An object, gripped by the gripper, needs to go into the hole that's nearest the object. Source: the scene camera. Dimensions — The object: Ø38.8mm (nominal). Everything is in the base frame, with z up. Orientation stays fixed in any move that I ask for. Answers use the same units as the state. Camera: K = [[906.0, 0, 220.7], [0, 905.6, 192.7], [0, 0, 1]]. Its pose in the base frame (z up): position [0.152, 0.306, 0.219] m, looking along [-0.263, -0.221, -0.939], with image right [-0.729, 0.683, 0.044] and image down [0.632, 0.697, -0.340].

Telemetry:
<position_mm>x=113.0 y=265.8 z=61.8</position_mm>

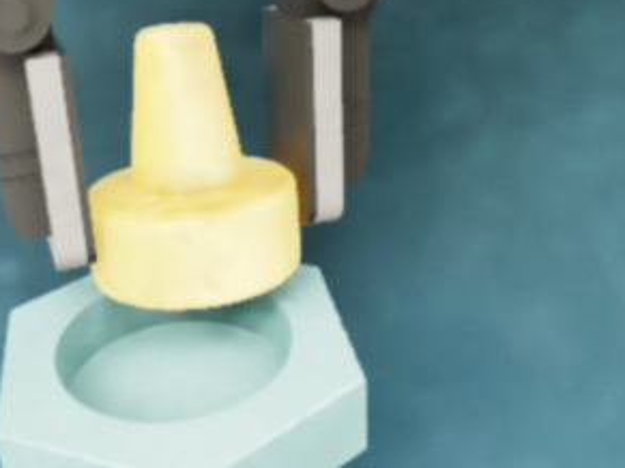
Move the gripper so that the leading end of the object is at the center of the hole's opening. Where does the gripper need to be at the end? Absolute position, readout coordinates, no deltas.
x=126.0 y=273.5 z=67.2
